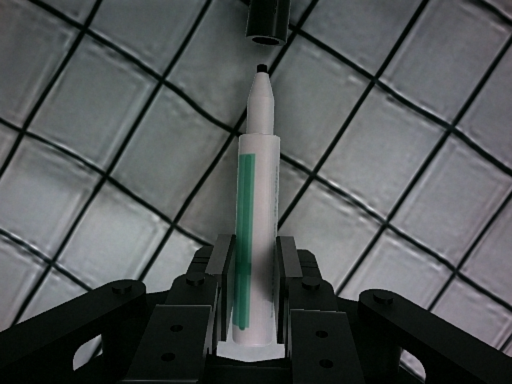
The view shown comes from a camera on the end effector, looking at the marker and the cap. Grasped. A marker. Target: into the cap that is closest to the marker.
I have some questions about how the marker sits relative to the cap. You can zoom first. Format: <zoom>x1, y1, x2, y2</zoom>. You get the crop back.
<zoom>210, 20, 340, 150</zoom>
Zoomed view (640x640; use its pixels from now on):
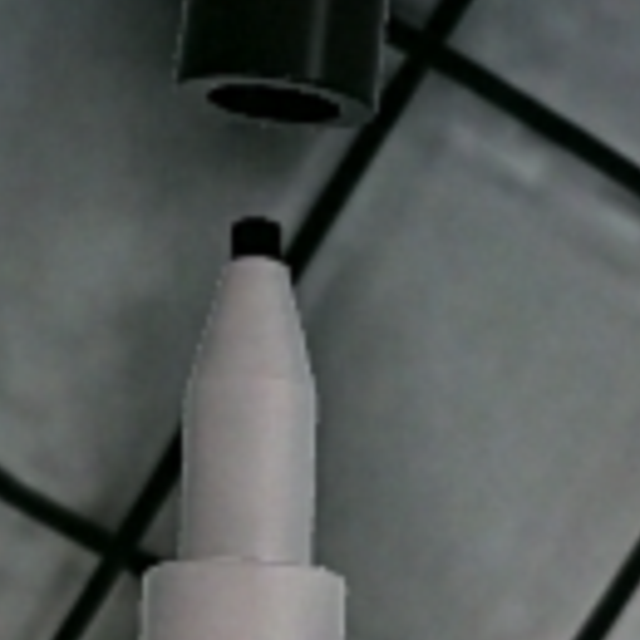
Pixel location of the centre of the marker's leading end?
(257, 227)
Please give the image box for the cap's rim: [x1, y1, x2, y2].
[208, 85, 340, 121]
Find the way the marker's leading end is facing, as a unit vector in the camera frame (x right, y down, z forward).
[0.04, -1.00, 0.06]
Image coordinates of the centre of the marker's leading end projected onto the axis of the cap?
(258, 231)
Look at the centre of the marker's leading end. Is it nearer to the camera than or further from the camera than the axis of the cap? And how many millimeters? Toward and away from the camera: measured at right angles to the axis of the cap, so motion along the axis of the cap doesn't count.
Nearer, 1.9 mm
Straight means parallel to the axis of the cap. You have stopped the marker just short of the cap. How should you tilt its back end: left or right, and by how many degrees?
Left, 5°
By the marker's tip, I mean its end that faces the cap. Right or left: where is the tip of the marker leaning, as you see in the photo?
left
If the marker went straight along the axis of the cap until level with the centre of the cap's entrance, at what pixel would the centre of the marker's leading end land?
(272, 98)
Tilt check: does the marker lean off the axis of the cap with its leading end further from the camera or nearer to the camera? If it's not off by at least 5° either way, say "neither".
Further
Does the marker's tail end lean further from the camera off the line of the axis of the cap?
No
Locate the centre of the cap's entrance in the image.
(274, 104)
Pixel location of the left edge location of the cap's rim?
(208, 95)
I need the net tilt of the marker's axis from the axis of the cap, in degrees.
12°
